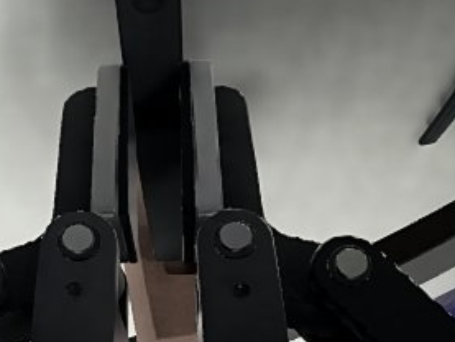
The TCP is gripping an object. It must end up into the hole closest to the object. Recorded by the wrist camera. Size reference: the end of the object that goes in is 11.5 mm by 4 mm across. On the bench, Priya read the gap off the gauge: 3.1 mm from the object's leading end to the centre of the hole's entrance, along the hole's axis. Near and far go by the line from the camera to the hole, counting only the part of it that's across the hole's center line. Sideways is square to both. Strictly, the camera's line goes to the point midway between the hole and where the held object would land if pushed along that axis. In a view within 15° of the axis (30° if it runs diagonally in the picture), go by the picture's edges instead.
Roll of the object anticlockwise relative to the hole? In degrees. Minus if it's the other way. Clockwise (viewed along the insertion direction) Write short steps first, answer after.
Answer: Across its leading end, its midline runs from (155, 259) to (185, 257)
Matched to the hole, that would run from (155, 261) to (184, 255)
So it's rolled about 7° clockwise
So: -7
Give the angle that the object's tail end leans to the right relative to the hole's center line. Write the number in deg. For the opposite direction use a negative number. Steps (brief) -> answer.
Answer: Leading end at (170, 258)
50 mm back along its center line: (163, 164)
If it were straight, that would be at (200, 175)
The difference has a component of 39.4 px to the left
At about 3.98 px/mm, that's 39.4 / 3.98 = 9.9 mm
Its tail end leans asin(9.9 / 50) = 11° that way, so its leading end points to the right
So: -11
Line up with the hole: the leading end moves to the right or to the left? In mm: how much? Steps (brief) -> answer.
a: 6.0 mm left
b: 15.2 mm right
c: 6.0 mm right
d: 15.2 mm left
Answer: Leading end at (170, 258), hole at (189, 261)
Gap along the axis ≈ 3.1 mm
Pushed straight in, it lands at (168, 262)
Its miss has a component of 18.3 px to the left
Scale that way ≈ 3.07 px/mm
Offset = 18.3 / 3.07 = 6.0 mm
So: c
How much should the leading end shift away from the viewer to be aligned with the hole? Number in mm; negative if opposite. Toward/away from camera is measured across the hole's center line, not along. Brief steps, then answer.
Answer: Leading end at (170, 258), hole at (189, 261)
Gap along the axis ≈ 3.1 mm
Pushed straight in, it lands at (168, 262)
Its miss has a component of 8.3 px toward the viewer
Scale that way ≈ 2.69 px/mm
Offset = 8.3 / 2.69 = 3.1 mm
So: 3.1
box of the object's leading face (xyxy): [155, 252, 185, 263]
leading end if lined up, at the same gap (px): (190, 257)
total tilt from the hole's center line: 11°
